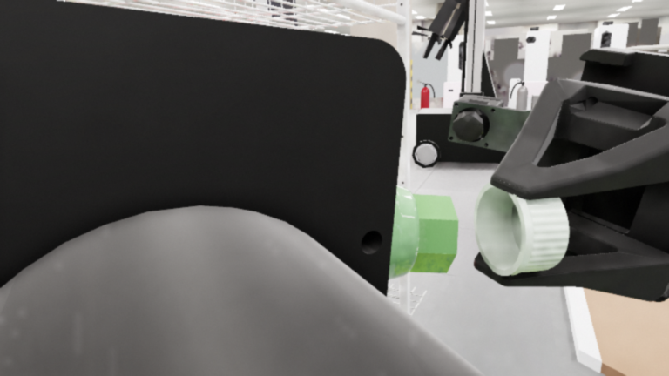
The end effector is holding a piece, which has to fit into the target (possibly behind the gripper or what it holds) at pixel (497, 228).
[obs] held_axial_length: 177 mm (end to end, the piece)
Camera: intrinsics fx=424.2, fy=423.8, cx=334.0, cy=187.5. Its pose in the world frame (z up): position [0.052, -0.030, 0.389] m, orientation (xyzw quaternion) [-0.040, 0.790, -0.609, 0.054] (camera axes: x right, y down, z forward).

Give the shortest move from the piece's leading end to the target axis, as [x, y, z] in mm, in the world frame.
[-0.1, 0.4, 0.1]

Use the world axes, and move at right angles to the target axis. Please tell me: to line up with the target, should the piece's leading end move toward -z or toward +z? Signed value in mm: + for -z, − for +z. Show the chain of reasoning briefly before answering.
Move toward the bottom of the picture ≈ 0.1 mm, along [-0.10, 0.36, -0.93]
Move further from the camera ≈ -0.5 mm, along [0.28, -0.88, -0.38]
z: 0.1 × -0.93 + -0.5 × -0.38 = 0.1 mm
Answer: -0.1

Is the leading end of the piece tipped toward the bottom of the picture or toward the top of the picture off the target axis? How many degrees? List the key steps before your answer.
Leading end at (442, 232)
10 mm back along its center line: (413, 231)
If it were straight, that would be at (414, 235)
The difference has a component of 3.7 px toward the top of the picture
At about 3.03 px/mm, that's 3.7 / 3.03 = 1.2 mm
Its tail end leans asin(1.2 / 10) = 7° that way, so its leading end points toward the bottom of the picture
Answer: 7° down

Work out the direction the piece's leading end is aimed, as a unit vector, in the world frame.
[-0.97, -0.23, -0.11]

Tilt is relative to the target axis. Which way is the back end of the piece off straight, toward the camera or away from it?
Away from the camera, by 2°.

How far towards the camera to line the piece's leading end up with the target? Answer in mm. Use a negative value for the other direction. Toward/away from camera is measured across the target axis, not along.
0.5

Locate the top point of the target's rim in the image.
(491, 187)

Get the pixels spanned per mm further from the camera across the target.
1.6

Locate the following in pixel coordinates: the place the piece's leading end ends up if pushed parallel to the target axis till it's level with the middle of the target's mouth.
(496, 228)

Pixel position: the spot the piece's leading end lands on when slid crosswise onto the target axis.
(443, 233)
